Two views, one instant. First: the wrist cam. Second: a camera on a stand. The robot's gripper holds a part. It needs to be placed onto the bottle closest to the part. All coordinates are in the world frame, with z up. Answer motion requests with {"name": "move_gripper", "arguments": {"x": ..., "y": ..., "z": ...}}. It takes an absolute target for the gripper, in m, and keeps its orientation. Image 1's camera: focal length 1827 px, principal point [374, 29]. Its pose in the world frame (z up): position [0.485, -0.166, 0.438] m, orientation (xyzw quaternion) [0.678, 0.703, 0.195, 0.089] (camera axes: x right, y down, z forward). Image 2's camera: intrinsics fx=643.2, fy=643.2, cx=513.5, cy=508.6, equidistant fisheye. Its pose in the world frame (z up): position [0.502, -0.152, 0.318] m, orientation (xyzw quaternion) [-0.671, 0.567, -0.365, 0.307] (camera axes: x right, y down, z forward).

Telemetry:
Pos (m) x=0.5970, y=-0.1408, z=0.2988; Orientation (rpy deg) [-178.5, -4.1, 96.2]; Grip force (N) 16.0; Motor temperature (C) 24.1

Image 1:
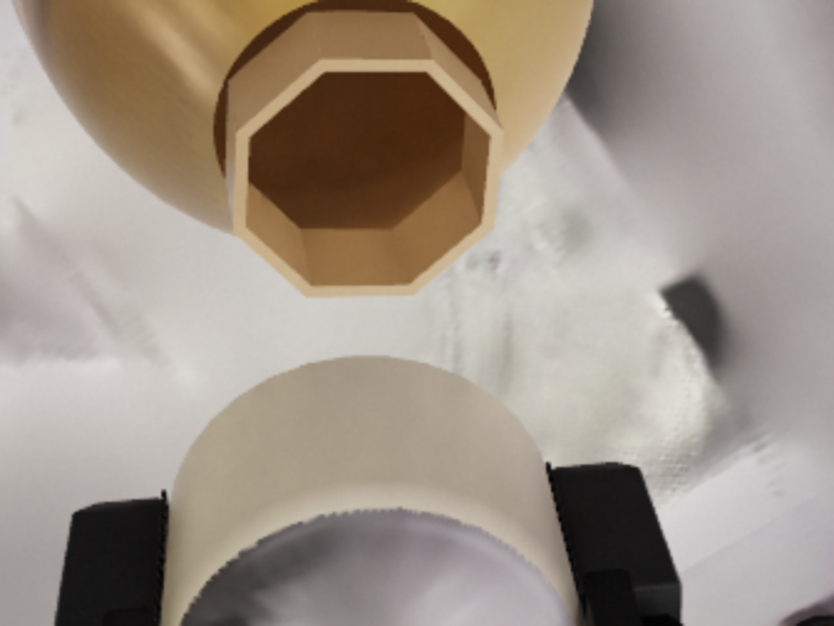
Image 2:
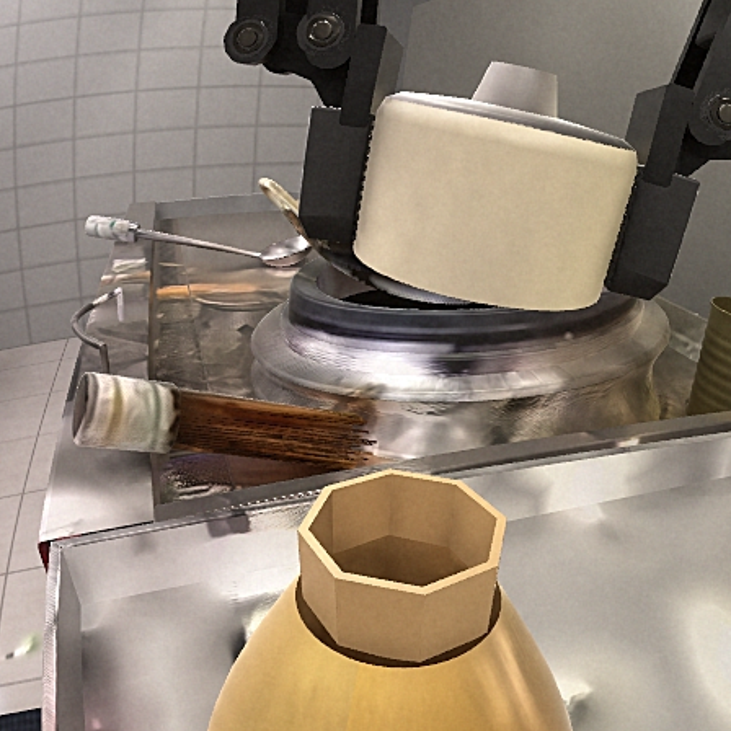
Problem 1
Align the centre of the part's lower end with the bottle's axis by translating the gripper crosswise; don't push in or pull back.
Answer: {"name": "move_gripper", "arguments": {"x": 0.5789, "y": -0.1366, "z": 0.2988}}
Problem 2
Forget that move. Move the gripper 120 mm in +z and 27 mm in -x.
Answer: {"name": "move_gripper", "arguments": {"x": 0.5700, "y": -0.1408, "z": 0.4188}}
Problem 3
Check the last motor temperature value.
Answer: 24.1 C
